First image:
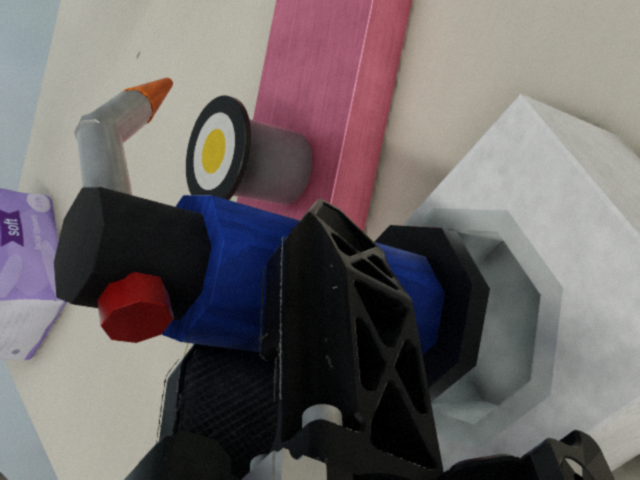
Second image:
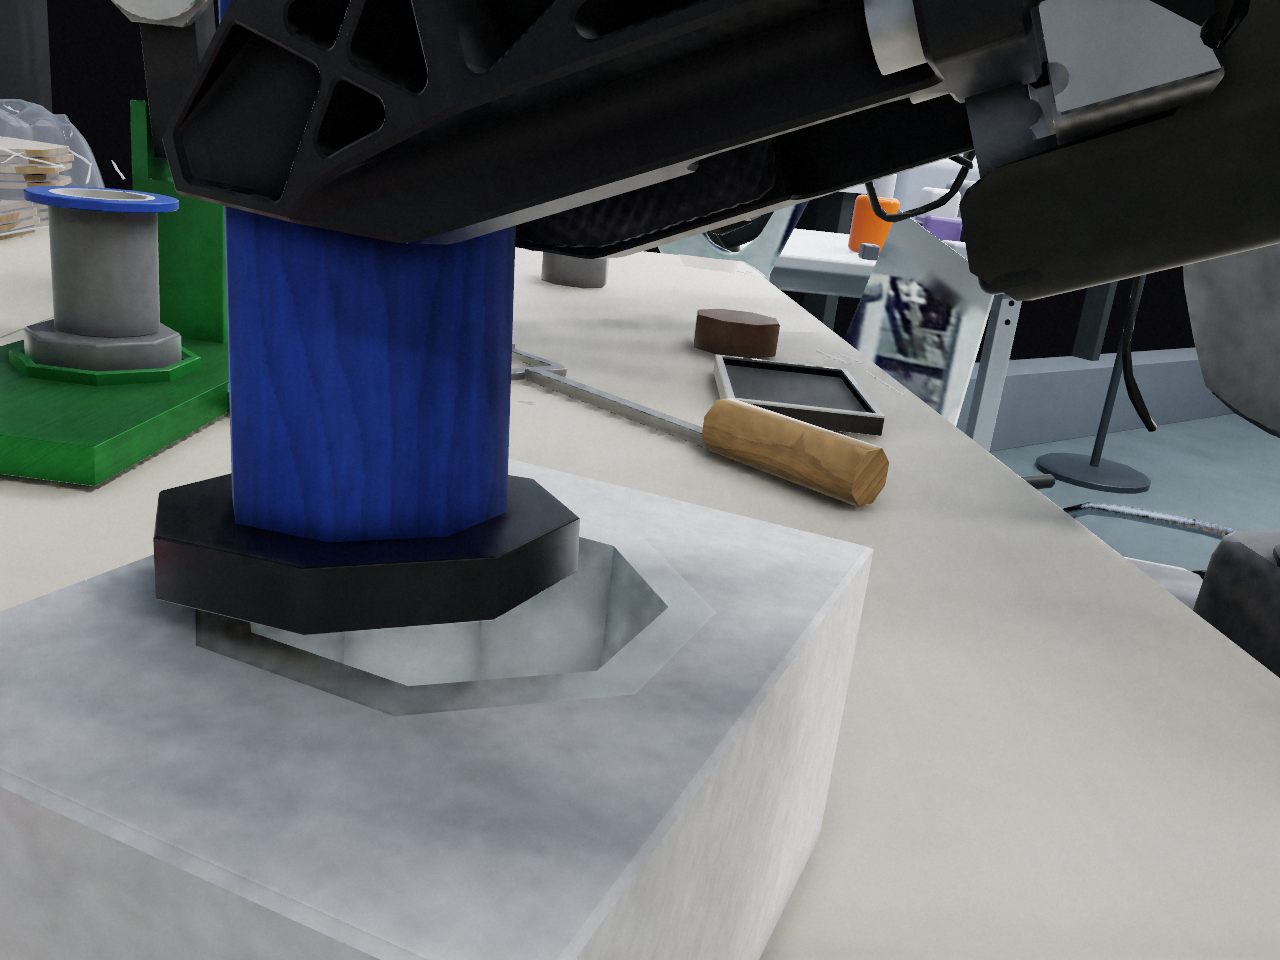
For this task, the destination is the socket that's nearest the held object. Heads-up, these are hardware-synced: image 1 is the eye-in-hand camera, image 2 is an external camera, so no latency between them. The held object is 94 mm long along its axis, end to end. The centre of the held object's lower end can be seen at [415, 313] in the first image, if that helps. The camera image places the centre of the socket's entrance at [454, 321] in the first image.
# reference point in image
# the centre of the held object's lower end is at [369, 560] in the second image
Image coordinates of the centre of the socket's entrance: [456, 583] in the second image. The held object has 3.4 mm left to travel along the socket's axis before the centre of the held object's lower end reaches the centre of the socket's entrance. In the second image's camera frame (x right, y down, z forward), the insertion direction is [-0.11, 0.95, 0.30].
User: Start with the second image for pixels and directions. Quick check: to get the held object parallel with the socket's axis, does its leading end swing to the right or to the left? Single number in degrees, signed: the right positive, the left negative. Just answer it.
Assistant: -2

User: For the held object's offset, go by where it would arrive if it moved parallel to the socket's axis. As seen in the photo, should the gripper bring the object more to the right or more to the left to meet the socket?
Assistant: It should bring it more to the right.

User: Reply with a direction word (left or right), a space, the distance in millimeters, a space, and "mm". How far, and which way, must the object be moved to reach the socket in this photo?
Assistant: right 10.5 mm

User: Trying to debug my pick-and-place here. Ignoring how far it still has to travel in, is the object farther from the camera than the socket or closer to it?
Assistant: Closer

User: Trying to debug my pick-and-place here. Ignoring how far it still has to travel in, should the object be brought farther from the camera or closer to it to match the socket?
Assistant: Farther

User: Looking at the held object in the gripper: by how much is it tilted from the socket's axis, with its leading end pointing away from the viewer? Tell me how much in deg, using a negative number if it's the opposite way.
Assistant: -5

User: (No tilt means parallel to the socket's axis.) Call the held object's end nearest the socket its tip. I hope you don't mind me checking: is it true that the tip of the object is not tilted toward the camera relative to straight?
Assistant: No
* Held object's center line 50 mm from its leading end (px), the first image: [266, 282]
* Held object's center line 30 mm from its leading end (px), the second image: [369, 306]
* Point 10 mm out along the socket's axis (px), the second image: [461, 507]
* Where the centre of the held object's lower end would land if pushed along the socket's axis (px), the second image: [368, 586]
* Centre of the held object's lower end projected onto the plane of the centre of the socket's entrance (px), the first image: [424, 314]

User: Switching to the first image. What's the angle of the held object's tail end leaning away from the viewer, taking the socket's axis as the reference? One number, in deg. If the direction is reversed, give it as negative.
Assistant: 1

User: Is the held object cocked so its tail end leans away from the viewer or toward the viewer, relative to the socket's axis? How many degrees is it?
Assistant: Away, 1°
